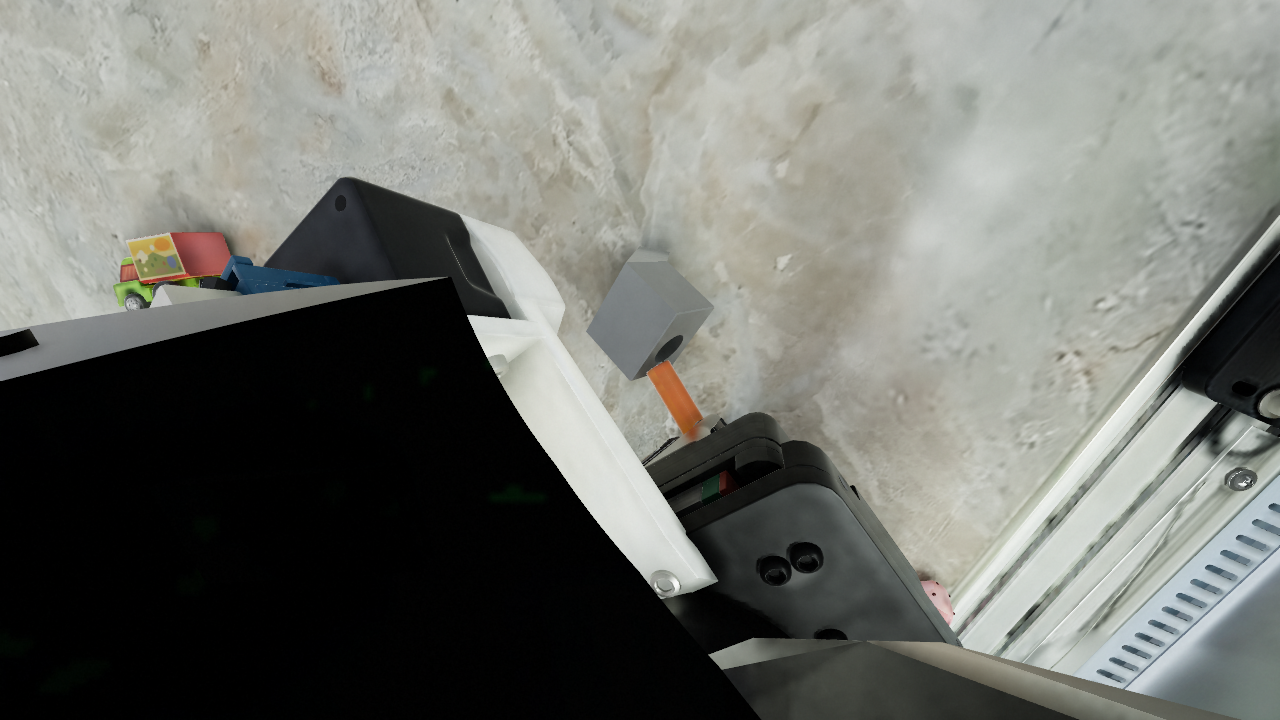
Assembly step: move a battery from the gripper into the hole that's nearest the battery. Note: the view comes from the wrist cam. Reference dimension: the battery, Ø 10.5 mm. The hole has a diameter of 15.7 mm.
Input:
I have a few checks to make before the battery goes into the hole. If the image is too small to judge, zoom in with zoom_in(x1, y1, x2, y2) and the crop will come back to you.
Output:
zoom_in(600, 310, 750, 460)
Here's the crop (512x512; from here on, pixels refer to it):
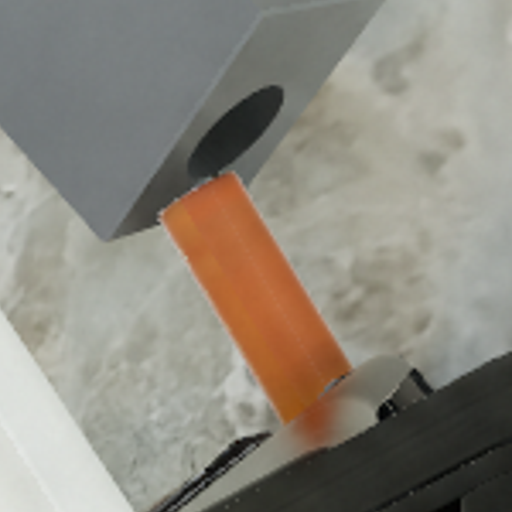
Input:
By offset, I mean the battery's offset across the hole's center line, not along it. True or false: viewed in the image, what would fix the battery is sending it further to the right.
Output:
True
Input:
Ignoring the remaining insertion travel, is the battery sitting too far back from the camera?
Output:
No.
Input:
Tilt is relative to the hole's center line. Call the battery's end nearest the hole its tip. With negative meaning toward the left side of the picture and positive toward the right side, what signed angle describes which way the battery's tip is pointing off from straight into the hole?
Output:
+12°
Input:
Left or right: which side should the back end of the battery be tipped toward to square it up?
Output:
Right
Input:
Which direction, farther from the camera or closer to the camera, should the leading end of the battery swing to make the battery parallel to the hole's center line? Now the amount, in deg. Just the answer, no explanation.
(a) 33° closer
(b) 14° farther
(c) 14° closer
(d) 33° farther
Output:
b
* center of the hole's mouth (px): (235, 133)
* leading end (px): (193, 190)
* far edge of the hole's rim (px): (248, 148)
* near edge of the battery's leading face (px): (188, 189)
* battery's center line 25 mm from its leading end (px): (305, 376)
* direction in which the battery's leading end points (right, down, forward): [-0.51, -0.85, 0.10]
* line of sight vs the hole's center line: 71°
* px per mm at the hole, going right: 8.3
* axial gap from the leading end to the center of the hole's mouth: 4 mm
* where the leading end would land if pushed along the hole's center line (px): (171, 165)
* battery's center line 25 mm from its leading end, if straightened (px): (338, 346)
